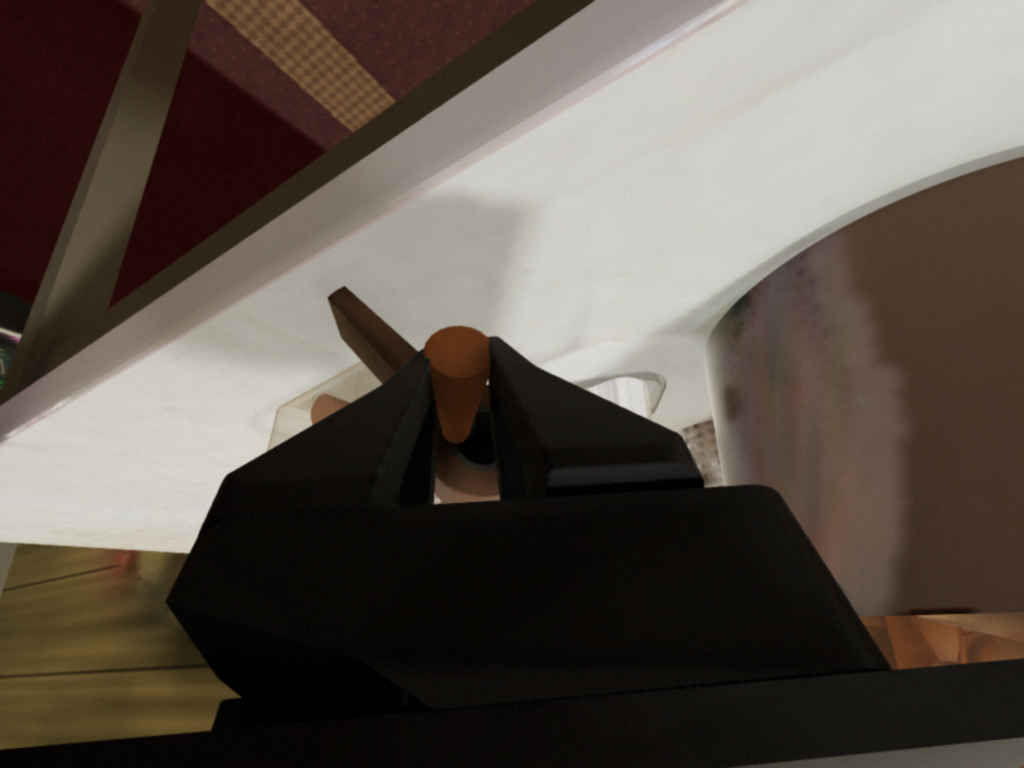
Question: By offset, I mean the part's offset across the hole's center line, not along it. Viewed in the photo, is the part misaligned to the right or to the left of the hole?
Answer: Left
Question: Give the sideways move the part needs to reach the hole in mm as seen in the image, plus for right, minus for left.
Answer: +8.7 mm
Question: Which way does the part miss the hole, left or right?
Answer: left
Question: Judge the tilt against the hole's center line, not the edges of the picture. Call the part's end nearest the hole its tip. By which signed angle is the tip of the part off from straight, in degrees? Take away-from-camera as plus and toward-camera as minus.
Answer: -10°
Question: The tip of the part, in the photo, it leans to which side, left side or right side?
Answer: right
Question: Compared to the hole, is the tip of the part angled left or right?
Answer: Right.
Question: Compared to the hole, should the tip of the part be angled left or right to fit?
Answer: Left.
